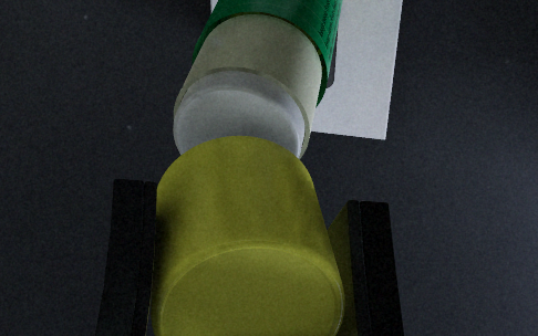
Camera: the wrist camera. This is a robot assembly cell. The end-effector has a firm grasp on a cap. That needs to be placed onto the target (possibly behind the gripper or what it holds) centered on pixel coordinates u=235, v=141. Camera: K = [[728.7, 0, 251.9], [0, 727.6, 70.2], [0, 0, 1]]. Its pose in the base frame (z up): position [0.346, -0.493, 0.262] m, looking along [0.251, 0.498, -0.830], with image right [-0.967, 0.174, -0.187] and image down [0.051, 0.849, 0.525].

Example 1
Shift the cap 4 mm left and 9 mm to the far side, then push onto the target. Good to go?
No. That move goes the wrong way. Swing the cap's rear end 14 deg left and 11 deg to the far side, pivoting on its leading end. Shift the cap 4 mm left and 9 mm to the near side. Then slide it straight on.
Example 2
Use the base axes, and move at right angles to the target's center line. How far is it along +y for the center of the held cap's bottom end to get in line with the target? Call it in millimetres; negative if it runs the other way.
-10
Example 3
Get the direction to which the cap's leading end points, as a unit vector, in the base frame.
[0.30, 0.07, -0.95]
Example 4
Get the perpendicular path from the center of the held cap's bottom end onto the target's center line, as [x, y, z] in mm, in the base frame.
[-0.5, -9.9, 0.0]
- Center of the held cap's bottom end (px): (235, 204)
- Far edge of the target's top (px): (220, 188)
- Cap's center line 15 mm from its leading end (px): (242, 257)
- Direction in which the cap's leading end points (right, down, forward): [-0.10, -0.43, 0.90]
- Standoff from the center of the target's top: 7 mm
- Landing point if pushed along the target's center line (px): (242, 182)
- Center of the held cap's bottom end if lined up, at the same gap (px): (227, 163)
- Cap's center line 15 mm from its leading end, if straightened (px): (217, 264)
